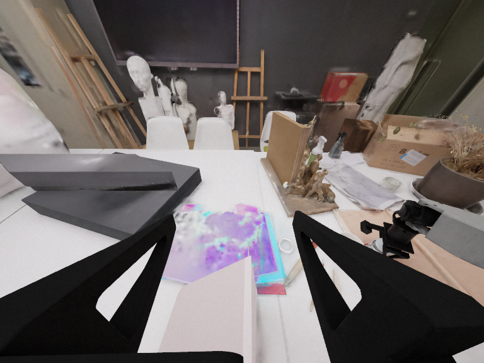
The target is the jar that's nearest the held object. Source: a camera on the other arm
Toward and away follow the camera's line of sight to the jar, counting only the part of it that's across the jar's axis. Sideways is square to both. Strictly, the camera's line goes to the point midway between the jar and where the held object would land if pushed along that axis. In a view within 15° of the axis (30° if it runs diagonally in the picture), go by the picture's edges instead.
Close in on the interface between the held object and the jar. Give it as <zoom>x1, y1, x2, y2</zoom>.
<zoom>340, 210, 440, 310</zoom>
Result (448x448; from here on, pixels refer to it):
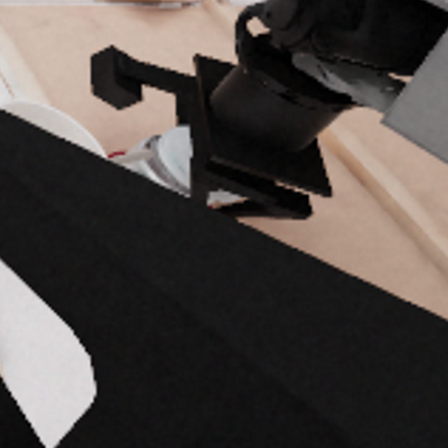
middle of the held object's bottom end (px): (200, 165)
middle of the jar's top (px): (184, 163)
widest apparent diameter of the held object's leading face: 101 px
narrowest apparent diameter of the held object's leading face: 50 px
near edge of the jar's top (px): (166, 176)
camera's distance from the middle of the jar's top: 82.5 cm
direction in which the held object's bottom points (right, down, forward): [-0.01, 0.75, 0.66]
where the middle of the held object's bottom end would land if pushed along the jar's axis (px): (196, 168)
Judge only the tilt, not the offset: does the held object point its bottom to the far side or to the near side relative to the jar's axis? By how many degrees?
1° to the far side
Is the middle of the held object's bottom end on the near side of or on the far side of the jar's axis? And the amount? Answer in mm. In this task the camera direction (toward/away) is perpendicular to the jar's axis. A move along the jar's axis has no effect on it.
Hard to tell from this view: probably between 6.0 mm to the near side and 8.0 mm to the far side. I'd look again from closer, or from another side.
